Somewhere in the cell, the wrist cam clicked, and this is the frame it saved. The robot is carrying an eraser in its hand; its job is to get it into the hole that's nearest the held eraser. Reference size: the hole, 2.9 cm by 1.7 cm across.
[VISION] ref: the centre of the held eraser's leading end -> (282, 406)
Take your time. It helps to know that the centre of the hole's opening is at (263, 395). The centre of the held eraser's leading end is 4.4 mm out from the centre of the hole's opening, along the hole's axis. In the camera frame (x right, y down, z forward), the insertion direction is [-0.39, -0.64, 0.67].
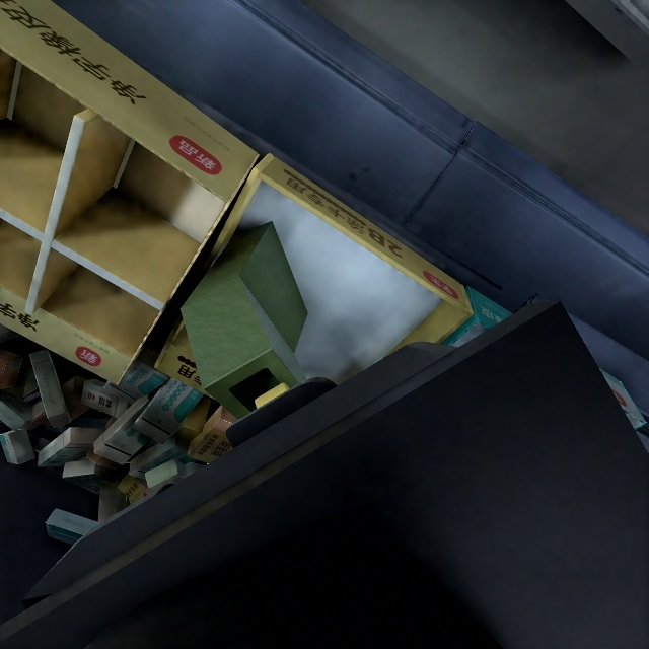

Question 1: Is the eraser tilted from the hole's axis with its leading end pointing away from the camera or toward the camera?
Away
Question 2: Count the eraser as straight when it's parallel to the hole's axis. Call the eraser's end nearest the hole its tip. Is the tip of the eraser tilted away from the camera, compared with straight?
Yes
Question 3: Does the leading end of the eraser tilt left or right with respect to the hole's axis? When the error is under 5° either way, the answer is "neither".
neither
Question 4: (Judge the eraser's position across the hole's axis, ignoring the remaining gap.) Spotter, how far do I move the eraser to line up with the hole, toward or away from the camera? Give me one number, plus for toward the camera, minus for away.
+6.0 mm
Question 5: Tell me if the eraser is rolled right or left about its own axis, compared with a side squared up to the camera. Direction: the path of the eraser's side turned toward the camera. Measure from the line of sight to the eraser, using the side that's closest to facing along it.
Left
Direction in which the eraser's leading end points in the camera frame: [-0.37, -0.58, 0.73]
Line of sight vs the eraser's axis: 50°
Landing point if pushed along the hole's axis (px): (279, 398)
